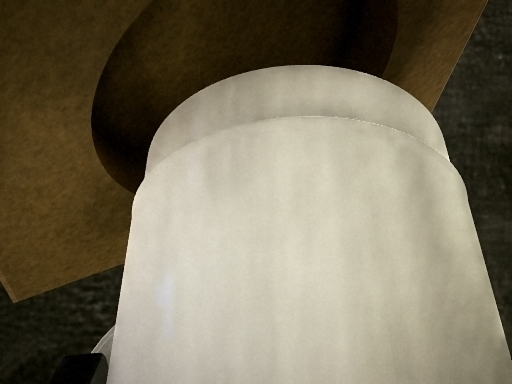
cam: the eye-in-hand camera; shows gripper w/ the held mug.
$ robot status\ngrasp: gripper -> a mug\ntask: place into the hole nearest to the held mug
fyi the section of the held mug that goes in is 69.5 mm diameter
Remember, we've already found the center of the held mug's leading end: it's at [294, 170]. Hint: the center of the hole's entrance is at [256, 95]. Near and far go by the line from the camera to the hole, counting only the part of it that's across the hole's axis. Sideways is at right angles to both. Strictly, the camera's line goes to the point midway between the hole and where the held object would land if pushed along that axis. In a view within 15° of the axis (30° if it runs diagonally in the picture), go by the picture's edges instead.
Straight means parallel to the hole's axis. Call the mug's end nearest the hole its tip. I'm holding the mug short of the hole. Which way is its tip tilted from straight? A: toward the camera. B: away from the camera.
B

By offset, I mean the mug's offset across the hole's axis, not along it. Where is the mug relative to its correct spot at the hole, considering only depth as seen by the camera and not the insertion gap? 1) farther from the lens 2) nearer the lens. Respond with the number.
1

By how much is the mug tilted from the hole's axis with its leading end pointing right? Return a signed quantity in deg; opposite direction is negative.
+24

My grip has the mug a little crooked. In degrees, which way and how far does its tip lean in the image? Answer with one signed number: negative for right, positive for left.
-24°
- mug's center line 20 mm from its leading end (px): [298, 246]
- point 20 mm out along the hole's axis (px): [300, 158]
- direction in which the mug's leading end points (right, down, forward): [0.00, -0.82, 0.57]
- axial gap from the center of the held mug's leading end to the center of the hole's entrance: 15.3 mm
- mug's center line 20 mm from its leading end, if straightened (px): [339, 238]
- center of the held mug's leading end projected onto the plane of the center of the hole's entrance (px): [263, 125]
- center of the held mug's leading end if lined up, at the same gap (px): [289, 142]
